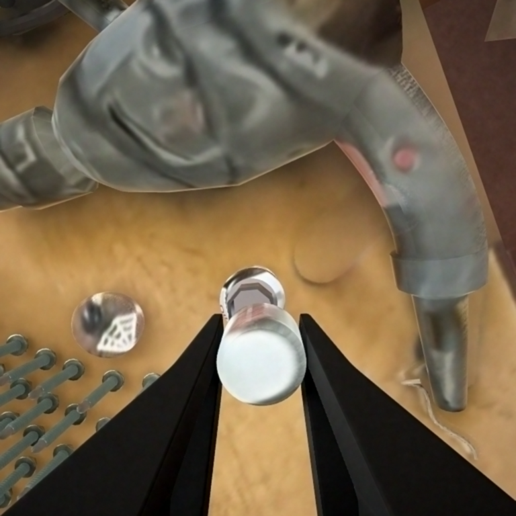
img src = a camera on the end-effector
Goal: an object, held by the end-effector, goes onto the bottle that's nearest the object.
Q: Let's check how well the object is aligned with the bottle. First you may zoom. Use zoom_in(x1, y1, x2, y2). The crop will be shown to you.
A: zoom_in(210, 250, 340, 380)
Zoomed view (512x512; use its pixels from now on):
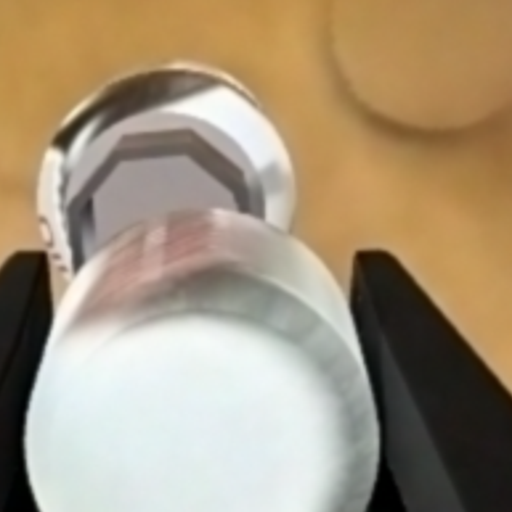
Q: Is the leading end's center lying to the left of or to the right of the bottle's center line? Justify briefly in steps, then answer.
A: Leading end at (203, 357), bottle at (161, 236)
Gap along the axis ≈ 28.9 mm
Pushed straight on, it lands at (202, 284)
Its miss has a component of 41.2 px right
Scale that way ≈ 9.03 px/mm
Offset = 41.2 / 9.03 = 4.6 mm
So: right
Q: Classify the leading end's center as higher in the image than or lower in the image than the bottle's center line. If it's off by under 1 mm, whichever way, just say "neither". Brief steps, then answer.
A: Leading end at (203, 357), bottle at (161, 236)
Gap along the axis ≈ 28.9 mm
Pushed straight on, it lands at (202, 284)
Its miss has a component of 48.3 px toward the bottom of the picture
Scale that way ≈ 8.95 px/mm
Offset = 48.3 / 8.95 = 5.4 mm
So: lower
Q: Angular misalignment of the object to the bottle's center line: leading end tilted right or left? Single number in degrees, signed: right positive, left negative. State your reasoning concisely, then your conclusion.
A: Leading end at (203, 357)
20 mm back along its center line: (201, 454)
If it were straight, that would be at (204, 435)
The difference has a component of 3.3 px left
At about 13.88 px/mm, that's 3.3 / 13.88 = 0.2 mm
Its back end leans asin(0.2 / 20) = 1° that way, so its leading end points right
So: 1
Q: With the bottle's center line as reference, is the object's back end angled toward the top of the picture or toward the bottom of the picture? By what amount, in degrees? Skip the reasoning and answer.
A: down, 4°
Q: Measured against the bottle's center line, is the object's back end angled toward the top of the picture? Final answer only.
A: no
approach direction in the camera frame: [0.01, -0.02, 1.00]
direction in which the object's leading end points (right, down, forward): [0.02, -0.09, 1.00]
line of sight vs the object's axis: 20°
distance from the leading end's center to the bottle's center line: 7.1 mm
